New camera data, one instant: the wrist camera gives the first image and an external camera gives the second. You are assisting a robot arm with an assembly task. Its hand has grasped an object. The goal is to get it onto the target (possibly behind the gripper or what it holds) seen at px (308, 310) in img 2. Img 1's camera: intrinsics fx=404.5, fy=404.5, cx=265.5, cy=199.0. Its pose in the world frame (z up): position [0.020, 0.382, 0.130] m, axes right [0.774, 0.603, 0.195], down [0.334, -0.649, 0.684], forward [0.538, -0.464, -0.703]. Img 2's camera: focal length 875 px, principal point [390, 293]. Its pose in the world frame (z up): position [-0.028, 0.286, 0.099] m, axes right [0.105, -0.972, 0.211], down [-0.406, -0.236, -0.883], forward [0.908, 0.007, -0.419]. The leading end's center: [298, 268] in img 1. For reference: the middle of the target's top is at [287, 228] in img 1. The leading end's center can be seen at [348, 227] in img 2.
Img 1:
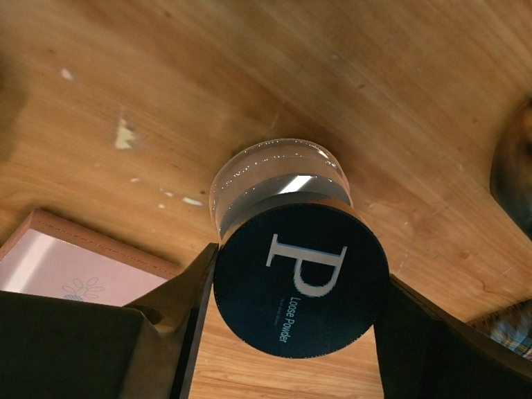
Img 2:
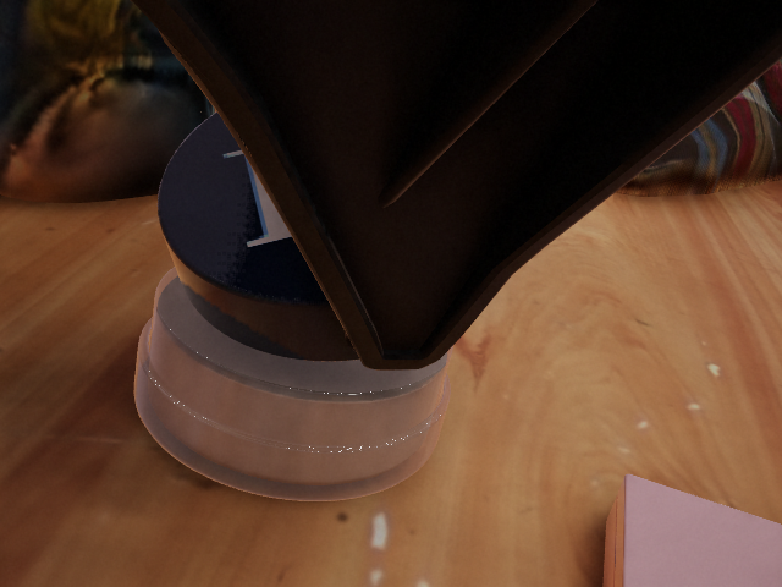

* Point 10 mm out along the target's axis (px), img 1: [293, 246]
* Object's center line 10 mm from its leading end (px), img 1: [300, 281]
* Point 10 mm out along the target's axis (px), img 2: [317, 263]
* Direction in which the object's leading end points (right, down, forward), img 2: [0.09, 0.68, 0.73]
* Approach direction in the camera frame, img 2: [-0.21, 0.88, 0.42]
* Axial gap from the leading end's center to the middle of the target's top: 16.9 mm
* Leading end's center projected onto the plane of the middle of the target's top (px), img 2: [331, 307]
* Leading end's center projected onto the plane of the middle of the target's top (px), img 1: [288, 236]

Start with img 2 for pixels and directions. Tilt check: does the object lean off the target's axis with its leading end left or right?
Right

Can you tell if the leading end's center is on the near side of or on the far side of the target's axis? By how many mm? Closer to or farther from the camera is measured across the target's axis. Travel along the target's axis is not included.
3.2 mm to the far side

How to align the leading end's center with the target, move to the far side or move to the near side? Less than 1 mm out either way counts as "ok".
Near side

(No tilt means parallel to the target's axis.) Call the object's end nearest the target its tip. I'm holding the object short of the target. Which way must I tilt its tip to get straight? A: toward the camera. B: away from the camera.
A

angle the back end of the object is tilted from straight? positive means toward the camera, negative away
+23°

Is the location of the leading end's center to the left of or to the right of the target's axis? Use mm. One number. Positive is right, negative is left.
4.2

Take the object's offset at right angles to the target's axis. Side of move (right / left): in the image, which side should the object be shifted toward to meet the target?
Left

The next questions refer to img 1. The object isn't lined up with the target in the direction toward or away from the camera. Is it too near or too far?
Too far

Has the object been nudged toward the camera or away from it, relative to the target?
Away from it
